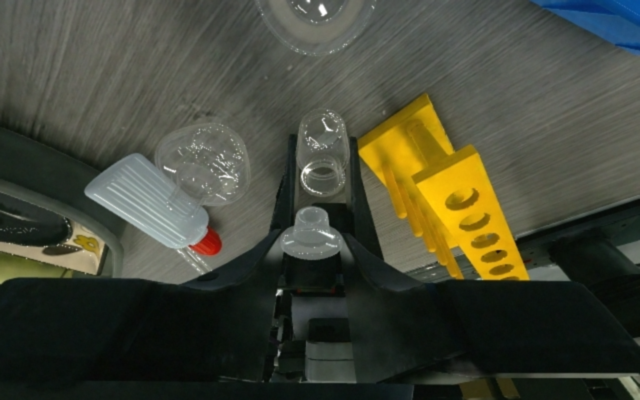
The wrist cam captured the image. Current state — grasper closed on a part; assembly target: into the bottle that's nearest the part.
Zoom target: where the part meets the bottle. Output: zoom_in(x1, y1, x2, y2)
zoom_in(230, 140, 370, 280)
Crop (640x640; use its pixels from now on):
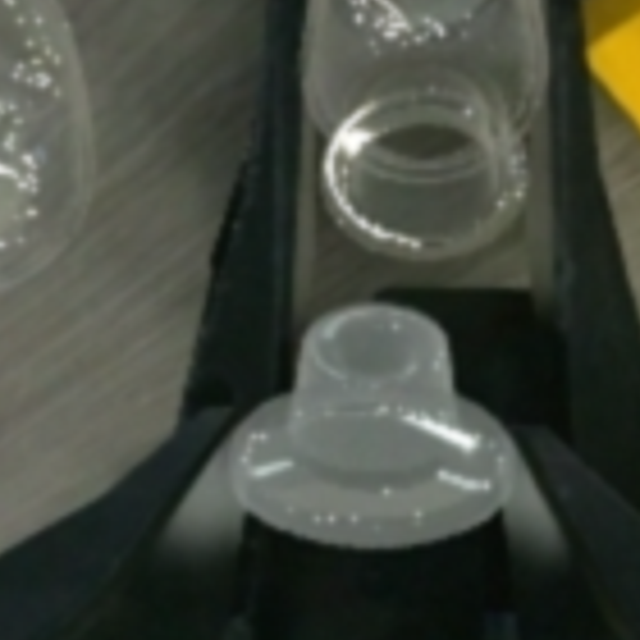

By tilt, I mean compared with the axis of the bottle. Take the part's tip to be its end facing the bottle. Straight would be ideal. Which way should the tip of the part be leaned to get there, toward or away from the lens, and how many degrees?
Away from the lens, 5°

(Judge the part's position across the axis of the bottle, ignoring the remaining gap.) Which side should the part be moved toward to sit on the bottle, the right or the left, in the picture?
right

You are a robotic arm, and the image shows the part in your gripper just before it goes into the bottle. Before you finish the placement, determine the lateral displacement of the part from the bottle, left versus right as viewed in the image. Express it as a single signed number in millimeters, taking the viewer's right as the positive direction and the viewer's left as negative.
-7 mm

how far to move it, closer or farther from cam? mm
closer, 10 mm

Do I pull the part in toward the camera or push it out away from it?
Pull it in toward the camera, 10 mm.
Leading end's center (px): (375, 348)
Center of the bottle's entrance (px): (424, 187)
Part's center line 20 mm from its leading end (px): (372, 468)
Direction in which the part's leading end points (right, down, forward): [0.00, -0.76, 0.66]
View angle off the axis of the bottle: 39°
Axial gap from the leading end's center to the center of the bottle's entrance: 26 mm
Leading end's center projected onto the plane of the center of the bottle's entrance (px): (380, 232)
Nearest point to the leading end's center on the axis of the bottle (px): (425, 303)
